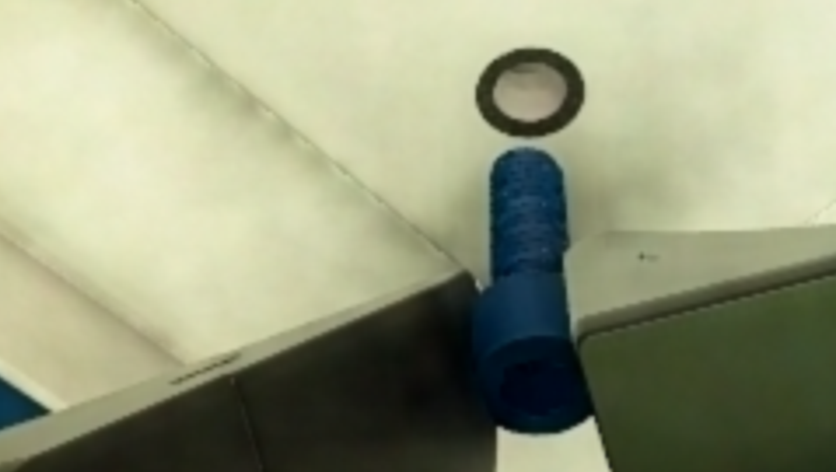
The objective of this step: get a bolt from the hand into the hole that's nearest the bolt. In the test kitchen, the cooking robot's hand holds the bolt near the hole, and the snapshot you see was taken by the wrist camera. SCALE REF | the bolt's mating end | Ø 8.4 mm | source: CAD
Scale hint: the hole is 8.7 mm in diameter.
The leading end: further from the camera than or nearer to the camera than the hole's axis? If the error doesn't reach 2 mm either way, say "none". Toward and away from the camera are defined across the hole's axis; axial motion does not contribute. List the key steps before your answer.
Leading end at [526, 175], hole at [530, 93]
Gap along the axis ≈ 9.7 mm
Pushed straight in, it lands at [521, 120]
Its miss has a component of 26.1 px further from the camera
Scale that way ≈ 6.89 px/mm
Offset = 26.1 / 6.89 = 3.8 mm
Answer: Further

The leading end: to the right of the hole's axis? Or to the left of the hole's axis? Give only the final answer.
Left

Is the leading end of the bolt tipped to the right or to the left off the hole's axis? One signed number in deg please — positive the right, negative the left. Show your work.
Leading end at [526, 175]
20 mm back along its center line: [537, 313]
If it were straight, that would be at [539, 313]
The difference has a component of 2.5 px to the left
At about 10.21 px/mm, that's 2.5 / 10.21 = 0.2 mm
Its tail end leans asin(0.2 / 20) = 1° that way, so its leading end points to the right
Answer: +1

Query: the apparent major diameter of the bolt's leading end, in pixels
74 px

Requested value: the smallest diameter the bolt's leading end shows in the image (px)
58 px

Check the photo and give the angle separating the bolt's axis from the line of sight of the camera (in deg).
40°

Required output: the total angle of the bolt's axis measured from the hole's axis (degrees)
1°
